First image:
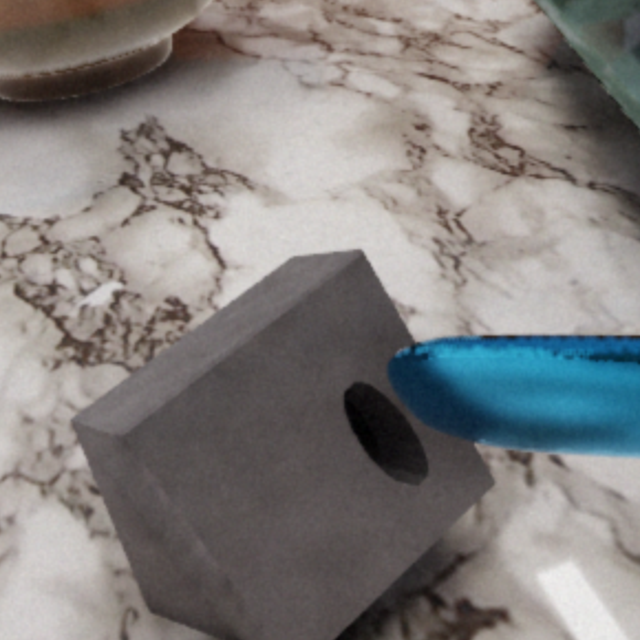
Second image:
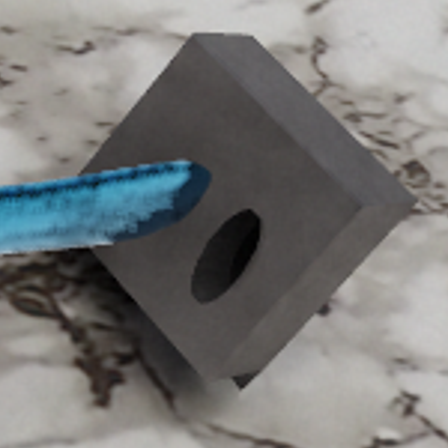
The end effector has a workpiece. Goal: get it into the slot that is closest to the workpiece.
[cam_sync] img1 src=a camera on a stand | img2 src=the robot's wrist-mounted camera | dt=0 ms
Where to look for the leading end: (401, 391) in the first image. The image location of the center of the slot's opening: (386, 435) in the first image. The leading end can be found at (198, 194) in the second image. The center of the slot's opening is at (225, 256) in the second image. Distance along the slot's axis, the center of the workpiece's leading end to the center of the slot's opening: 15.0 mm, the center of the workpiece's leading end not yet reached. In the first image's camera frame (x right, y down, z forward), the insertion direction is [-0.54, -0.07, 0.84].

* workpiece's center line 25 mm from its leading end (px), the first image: (591, 411)
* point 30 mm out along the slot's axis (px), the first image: (573, 472)
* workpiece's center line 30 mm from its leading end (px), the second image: (68, 208)
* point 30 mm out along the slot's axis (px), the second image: (104, 273)
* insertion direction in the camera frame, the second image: [0.65, 0.04, 0.76]
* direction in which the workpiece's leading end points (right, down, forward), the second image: [0.64, 0.03, 0.76]
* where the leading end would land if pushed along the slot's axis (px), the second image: (255, 189)
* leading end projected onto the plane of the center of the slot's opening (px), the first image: (324, 381)

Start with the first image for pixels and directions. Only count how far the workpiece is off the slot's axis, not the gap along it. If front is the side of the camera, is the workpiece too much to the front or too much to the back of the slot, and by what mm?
Too much to the front, 8.8 mm.

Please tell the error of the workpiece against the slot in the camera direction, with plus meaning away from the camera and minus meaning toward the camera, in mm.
-8.8 mm
